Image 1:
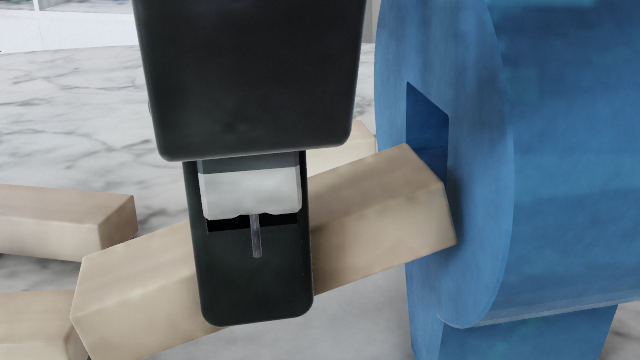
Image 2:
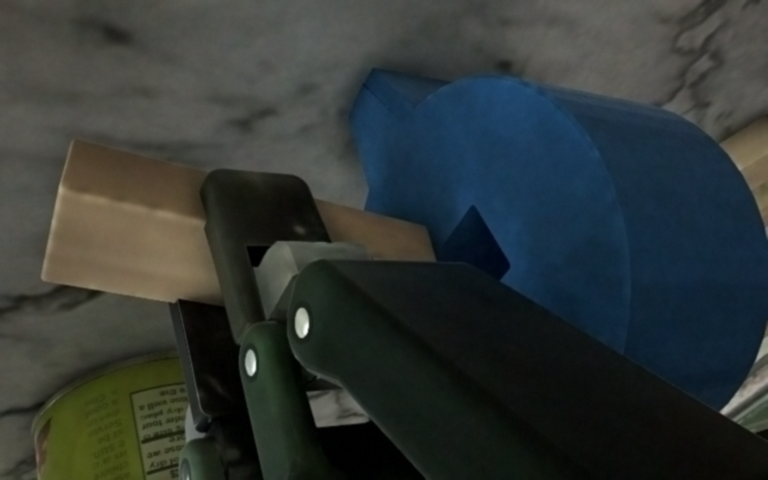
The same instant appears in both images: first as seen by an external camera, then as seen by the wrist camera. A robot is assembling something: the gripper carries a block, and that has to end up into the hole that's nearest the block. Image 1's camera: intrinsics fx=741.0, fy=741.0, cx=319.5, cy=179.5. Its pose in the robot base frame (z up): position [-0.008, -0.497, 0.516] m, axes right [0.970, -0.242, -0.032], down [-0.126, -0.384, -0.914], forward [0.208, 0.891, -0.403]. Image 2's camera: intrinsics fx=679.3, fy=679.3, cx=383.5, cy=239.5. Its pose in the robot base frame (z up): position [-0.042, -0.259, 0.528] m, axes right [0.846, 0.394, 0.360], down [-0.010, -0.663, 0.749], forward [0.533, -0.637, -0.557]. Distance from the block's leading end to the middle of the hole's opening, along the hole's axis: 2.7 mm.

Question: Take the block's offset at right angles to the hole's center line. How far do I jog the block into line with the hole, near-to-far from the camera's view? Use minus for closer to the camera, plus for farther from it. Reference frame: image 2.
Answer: -15 mm
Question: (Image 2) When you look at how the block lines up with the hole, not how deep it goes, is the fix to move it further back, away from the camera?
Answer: No
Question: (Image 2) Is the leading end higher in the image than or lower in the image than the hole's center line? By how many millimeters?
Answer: Lower, 1 mm
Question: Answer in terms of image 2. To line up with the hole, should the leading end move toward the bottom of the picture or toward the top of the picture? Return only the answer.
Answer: Up
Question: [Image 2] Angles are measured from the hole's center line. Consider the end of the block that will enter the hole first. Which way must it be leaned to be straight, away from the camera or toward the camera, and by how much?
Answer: Away from the camera, 8°
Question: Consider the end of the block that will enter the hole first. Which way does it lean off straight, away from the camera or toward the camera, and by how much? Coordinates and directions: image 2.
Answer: Toward the camera, 8°
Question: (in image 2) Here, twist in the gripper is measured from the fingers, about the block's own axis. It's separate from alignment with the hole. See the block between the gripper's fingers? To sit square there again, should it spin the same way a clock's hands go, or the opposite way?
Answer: It should spin the same way as a clock's hands, by 2°.
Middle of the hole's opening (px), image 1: (425, 134)
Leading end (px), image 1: (431, 190)
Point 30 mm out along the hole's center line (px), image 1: (293, 148)
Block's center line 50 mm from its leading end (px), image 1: (207, 270)
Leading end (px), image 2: (409, 283)
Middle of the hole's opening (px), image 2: (458, 276)
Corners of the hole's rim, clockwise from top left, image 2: (473, 203), (511, 266), (445, 346), (414, 284)
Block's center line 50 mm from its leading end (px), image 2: (193, 238)
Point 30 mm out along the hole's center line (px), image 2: (338, 278)
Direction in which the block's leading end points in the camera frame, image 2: [0.89, 0.21, 0.40]
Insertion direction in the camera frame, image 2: [0.83, 0.01, 0.55]
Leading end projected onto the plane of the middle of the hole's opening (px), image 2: (418, 283)
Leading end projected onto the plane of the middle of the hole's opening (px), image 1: (443, 188)
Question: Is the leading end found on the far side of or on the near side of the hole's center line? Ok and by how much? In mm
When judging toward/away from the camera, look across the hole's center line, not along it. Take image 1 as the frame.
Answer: Near side, 8 mm
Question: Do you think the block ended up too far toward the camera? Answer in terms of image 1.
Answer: Yes
